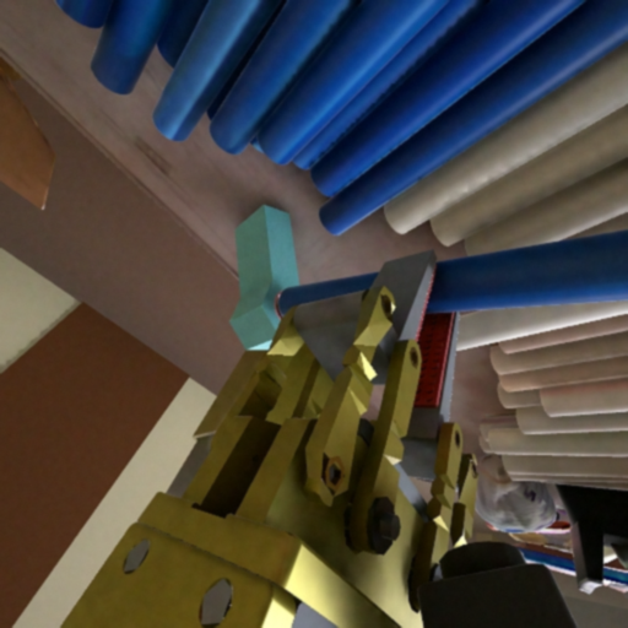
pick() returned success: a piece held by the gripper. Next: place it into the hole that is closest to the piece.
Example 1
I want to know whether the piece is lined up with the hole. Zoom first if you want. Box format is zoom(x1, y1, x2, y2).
zoom(190, 250, 320, 380)
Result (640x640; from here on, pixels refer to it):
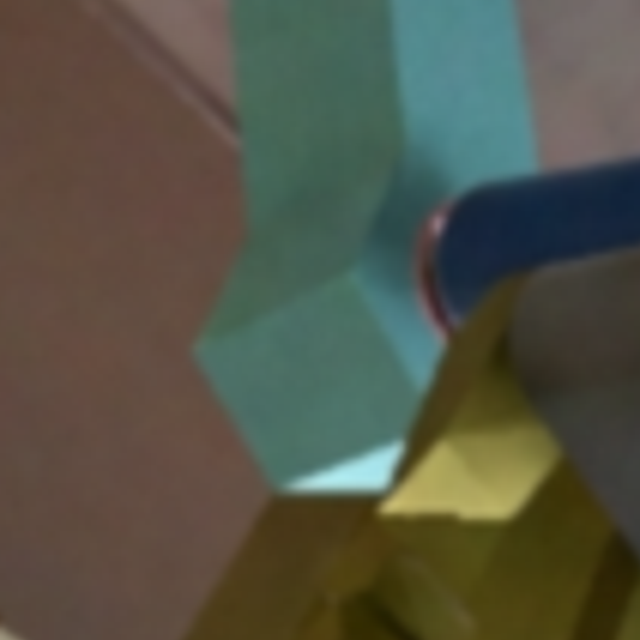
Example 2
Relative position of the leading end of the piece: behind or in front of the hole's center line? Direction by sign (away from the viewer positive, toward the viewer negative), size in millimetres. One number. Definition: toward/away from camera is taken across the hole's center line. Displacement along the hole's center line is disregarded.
-7.2
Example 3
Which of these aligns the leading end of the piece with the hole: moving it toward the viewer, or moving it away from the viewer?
away
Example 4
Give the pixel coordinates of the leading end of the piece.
[495, 268]
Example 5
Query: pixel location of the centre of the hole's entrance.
[491, 286]
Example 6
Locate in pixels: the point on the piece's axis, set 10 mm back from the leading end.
[548, 262]
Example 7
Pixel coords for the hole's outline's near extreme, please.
[433, 313]
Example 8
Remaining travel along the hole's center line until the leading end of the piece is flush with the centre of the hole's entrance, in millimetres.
9.8 mm
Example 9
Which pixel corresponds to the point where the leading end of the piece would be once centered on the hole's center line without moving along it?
[536, 265]
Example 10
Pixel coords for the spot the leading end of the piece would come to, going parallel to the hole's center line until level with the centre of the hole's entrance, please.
[450, 289]
